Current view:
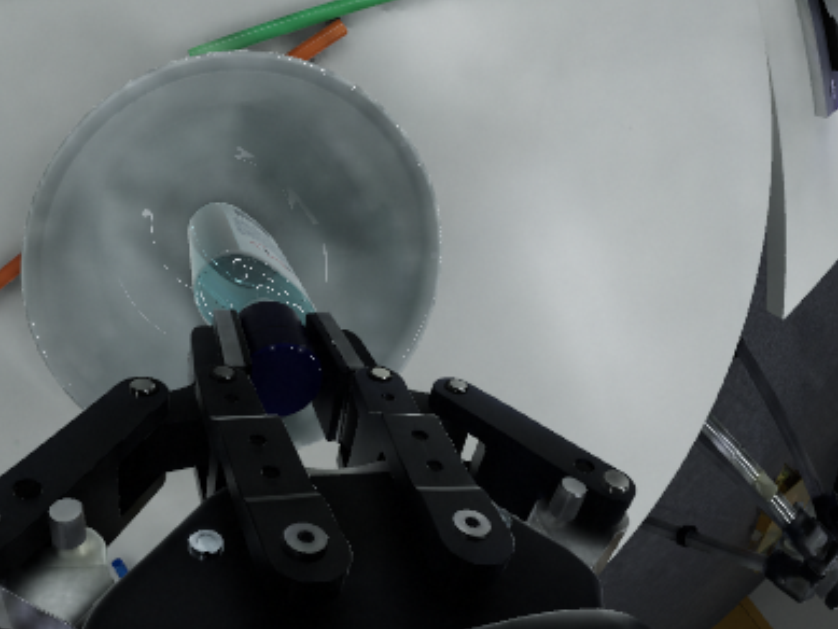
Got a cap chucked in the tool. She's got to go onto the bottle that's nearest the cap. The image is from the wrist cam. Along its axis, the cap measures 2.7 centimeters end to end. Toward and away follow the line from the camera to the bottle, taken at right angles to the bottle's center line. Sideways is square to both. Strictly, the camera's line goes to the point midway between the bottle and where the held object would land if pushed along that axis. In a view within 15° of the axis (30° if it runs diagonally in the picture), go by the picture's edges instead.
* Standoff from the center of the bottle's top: 11.0 mm
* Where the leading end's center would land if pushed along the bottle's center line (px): (259, 320)
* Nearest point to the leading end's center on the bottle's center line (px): (266, 333)
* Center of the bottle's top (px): (261, 319)
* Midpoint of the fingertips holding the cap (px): (266, 342)
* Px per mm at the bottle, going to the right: 3.0
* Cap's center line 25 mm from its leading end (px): (279, 381)
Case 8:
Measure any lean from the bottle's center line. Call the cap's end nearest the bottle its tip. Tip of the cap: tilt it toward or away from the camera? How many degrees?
Away, 5.4°
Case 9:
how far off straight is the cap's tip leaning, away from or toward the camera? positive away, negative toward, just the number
-5.4°
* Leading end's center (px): (264, 334)
